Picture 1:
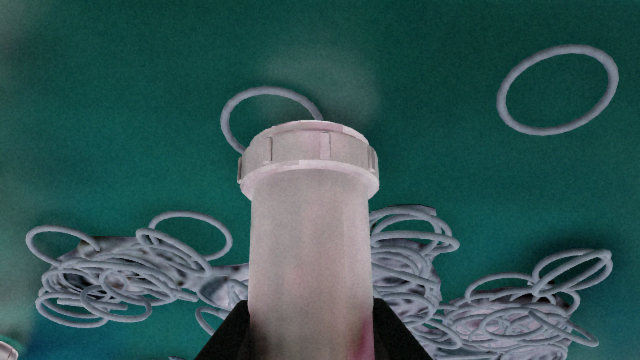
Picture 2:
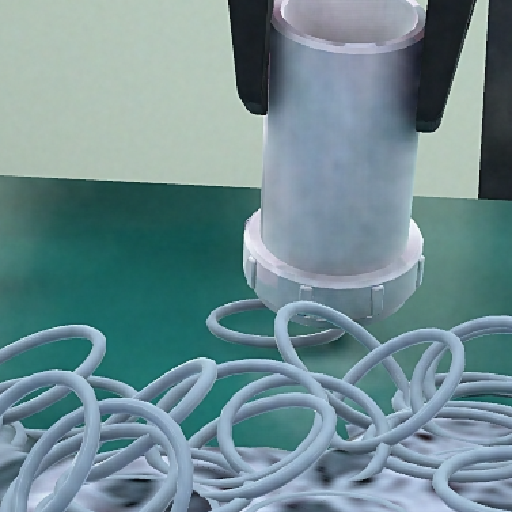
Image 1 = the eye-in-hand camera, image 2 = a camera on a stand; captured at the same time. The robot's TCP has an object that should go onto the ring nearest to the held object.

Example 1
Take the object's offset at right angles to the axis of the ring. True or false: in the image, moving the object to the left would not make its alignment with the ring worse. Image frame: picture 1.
True
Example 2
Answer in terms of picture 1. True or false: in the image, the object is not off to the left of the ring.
True
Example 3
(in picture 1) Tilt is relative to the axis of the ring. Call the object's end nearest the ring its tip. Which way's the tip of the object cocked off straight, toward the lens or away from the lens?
Toward
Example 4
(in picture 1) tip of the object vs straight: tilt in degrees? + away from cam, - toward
-18°
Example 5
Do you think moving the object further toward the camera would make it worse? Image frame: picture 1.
Yes
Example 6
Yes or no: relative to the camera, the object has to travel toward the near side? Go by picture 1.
No
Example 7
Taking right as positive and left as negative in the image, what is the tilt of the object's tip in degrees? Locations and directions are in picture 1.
-5°
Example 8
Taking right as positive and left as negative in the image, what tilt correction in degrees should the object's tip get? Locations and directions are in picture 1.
5°
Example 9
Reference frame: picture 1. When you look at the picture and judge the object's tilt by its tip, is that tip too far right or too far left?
The tip is too far left.
